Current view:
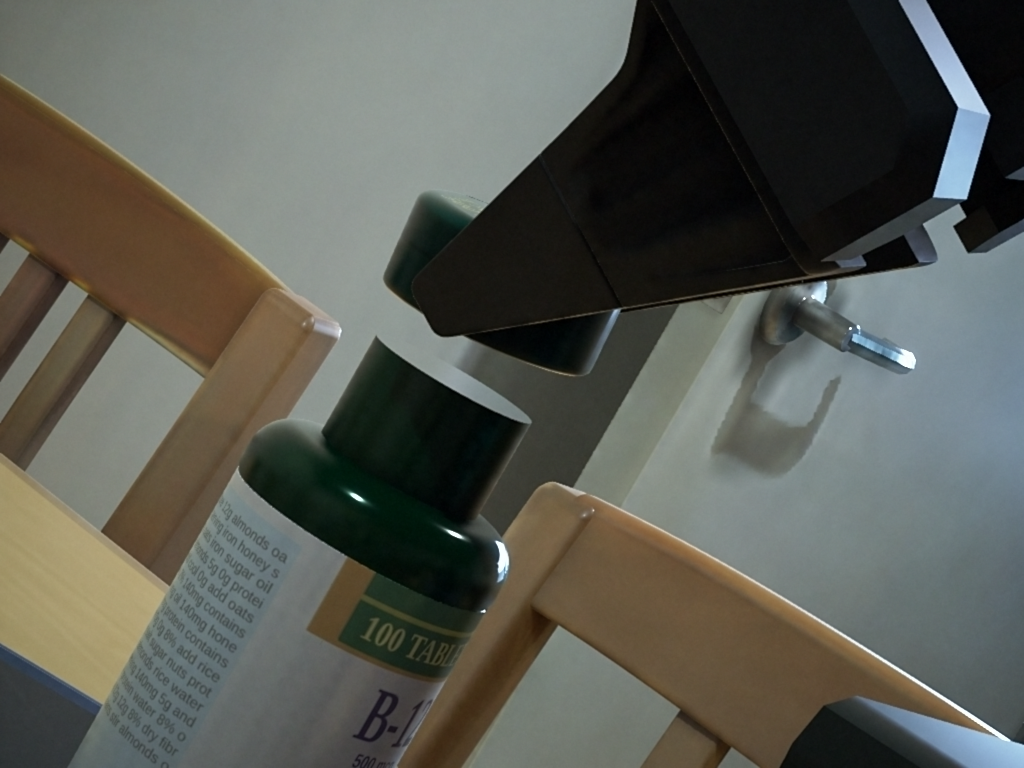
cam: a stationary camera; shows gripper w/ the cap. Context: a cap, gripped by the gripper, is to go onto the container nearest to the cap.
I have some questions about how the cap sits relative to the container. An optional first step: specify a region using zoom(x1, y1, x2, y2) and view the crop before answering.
zoom(330, 160, 680, 510)
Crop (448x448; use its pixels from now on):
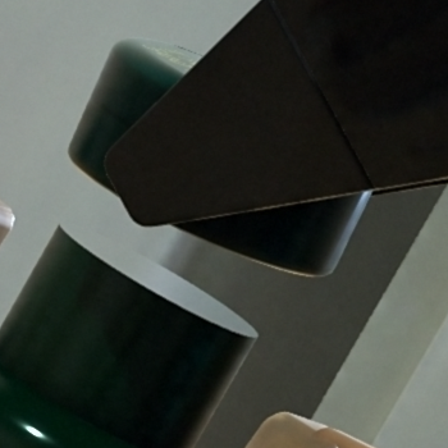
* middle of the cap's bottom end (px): (198,213)
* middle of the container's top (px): (159,279)
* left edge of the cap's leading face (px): (65,152)
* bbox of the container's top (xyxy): [59, 221, 258, 337]
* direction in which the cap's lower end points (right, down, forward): [-0.42, 0.89, 0.17]
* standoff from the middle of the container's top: 1.0 cm
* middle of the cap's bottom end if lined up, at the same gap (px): (197,212)
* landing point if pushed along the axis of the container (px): (160,280)
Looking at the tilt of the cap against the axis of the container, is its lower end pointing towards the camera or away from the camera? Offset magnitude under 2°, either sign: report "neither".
away
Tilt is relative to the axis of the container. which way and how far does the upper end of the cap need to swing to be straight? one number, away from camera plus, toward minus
+3°
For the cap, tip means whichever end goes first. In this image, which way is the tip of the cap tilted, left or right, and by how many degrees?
Right, 5 degrees
